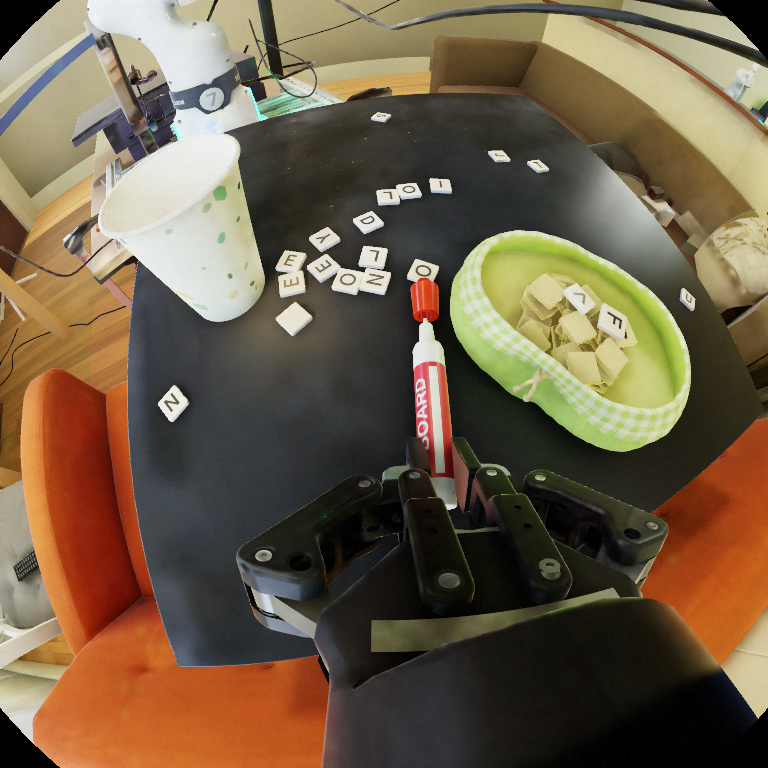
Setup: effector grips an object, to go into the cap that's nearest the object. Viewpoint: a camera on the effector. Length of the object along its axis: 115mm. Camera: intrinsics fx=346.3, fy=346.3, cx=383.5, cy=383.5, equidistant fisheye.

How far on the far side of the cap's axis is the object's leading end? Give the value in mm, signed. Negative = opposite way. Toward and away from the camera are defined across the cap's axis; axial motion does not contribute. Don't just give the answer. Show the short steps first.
Leading end at (425, 318), cap at (426, 316)
Gap along the axis ≈ 4.6 mm
Pushed straight in, it lands at (424, 312)
Its miss has a component of 3.7 px toward the camera
Scale that way ≈ 0.83 px/mm
Offset = 3.7 / 0.83 = 4.5 mm
Answer: -4.5

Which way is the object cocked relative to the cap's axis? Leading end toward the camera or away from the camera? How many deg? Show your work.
If it were straight, the object would be seen about 59° from end-on
It's seen about 49° from end-on
Its tail end leans 59 - 49 = 10° toward the camera, so its leading end points away from the camera
Answer: 10° away

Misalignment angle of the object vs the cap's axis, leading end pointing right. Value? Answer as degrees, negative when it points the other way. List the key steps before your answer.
Leading end at (425, 318)
50 mm back along its center line: (431, 388)
If it were straight, that would be at (429, 394)
The difference has a component of 2.4 px right
At about 1.8 px/mm, that's 2.4 / 1.8 = 1.3 mm
Its tail end leans asin(1.3 / 50) = 1° that way, so its leading end points left
Answer: -1
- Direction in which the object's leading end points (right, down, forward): [0.00, -0.86, 0.51]
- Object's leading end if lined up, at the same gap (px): (426, 322)
